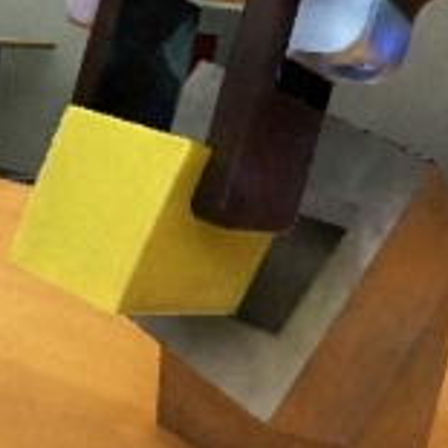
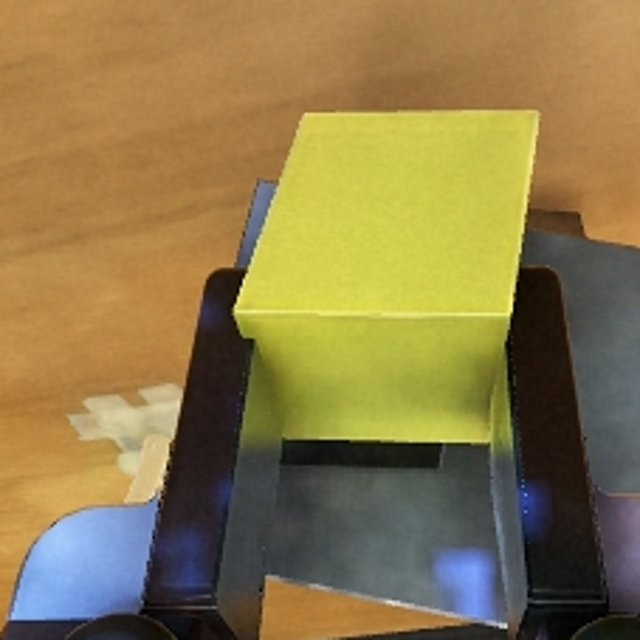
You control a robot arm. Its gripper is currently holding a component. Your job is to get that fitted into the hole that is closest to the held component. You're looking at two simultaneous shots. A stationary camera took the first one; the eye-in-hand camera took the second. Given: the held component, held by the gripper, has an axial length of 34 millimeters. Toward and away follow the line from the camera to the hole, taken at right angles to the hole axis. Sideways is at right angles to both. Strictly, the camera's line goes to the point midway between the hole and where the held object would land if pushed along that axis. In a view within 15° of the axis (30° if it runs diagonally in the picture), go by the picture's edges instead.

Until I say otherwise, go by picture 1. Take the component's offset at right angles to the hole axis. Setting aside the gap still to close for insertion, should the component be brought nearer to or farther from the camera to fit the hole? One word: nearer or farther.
nearer
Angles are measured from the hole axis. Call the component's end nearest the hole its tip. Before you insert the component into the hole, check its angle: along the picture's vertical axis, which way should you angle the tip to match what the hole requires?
Down
